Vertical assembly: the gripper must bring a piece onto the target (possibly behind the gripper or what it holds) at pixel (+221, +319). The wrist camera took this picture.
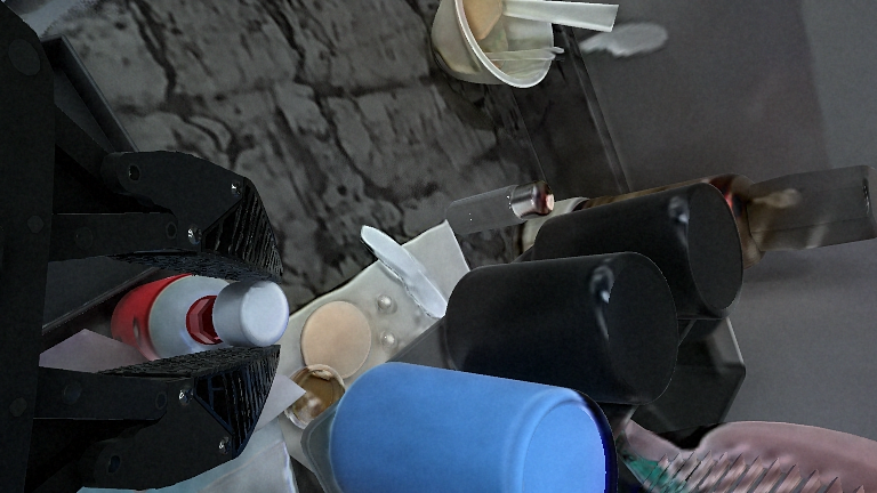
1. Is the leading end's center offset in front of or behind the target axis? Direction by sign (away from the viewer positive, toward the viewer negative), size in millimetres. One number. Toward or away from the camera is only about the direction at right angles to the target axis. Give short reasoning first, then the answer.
Leading end at (236, 314), target at (221, 319)
Gap along the axis ≈ 15.8 mm
Pushed straight on, it lands at (221, 314)
Its miss has a component of 0.0 px away from the viewer
Scale that way ≈ 2.72 px/mm
Offset = 0.0 / 2.72 = 0.0 mm
Answer: 0.0

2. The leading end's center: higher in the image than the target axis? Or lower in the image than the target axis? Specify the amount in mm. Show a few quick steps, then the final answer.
Leading end at (236, 314), target at (221, 319)
Gap along the axis ≈ 15.8 mm
Pushed straight on, it lands at (221, 314)
Its miss has a component of 4.6 px toward the top of the picture
Scale that way ≈ 2.66 px/mm
Offset = 4.6 / 2.66 = 1.7 mm
Answer: 1.7 mm higher

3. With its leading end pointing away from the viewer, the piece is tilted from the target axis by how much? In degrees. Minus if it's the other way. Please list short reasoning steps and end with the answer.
Leading end at (236, 314)
10 mm back along its center line: (257, 313)
If it were straight, that would be at (247, 313)
The difference has a component of 11.6 px away from the viewer
At about 2.88 px/mm, that's 11.6 / 2.88 = 4.0 mm
Its rear end leans asin(4.0 / 10) = 24° that way, so its leading end points toward the viewer
Answer: -24

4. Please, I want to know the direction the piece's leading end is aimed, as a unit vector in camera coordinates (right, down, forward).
[-0.90, 0.07, 0.43]

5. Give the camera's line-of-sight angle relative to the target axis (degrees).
18

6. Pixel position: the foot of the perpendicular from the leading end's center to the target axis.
(236, 318)
